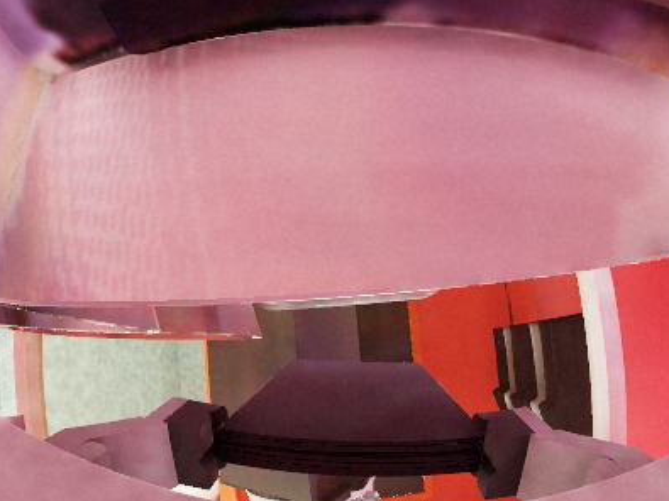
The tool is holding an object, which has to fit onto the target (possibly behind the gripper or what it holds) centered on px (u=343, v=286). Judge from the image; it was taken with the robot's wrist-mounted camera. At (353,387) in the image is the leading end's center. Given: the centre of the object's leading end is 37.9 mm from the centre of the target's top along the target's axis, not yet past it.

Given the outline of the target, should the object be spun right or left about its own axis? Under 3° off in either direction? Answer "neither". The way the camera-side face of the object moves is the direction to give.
neither
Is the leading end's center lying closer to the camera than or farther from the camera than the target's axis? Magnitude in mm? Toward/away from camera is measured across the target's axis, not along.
Hard to tell from this view: probably between 15.0 mm closer and 2.0 mm farther. A closer look or another angle would help.
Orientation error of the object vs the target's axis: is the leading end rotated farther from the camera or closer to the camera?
Closer
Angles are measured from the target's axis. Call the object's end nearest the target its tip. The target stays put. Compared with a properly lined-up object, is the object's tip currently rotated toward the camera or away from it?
The tip is rotated 8° toward the camera.
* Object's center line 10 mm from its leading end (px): (353,413)
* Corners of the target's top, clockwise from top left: (113,246), (558,209), (430,298), (266,311)
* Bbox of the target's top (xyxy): [113, 209, 558, 311]
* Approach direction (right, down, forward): [-0.09, -0.96, 0.28]
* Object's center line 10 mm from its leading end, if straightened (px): (356,414)
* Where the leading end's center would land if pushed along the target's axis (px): (344,283)
